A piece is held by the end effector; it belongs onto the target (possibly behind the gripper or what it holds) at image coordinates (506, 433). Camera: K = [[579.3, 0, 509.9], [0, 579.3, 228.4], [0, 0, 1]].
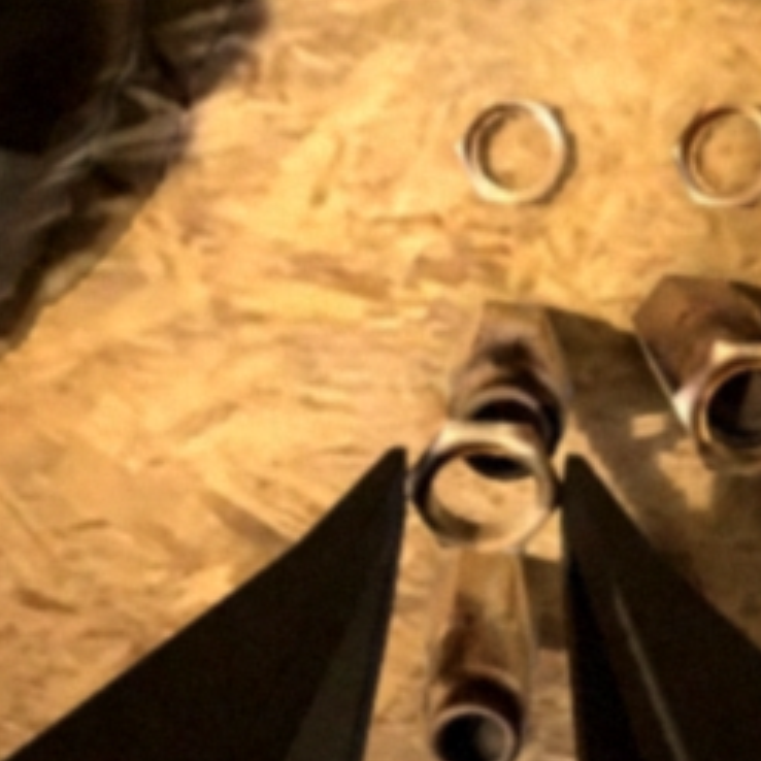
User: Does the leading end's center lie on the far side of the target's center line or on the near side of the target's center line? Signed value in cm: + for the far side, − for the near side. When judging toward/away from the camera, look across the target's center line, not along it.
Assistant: +0.47

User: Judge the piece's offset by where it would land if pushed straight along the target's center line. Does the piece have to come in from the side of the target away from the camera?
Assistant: Yes

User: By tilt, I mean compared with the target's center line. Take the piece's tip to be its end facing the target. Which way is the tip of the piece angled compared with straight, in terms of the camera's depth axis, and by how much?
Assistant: Toward the camera, 7°

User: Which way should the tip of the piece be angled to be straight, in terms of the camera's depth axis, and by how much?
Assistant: Away from the camera, 7°

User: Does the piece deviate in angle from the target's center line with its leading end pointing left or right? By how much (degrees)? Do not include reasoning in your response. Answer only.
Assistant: Left, 1°
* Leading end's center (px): (485, 480)
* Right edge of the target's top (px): (561, 435)
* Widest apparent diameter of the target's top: 108 px
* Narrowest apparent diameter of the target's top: 99 px
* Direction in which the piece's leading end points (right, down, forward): [0.00, -0.31, 0.95]
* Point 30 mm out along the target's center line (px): (504, 542)
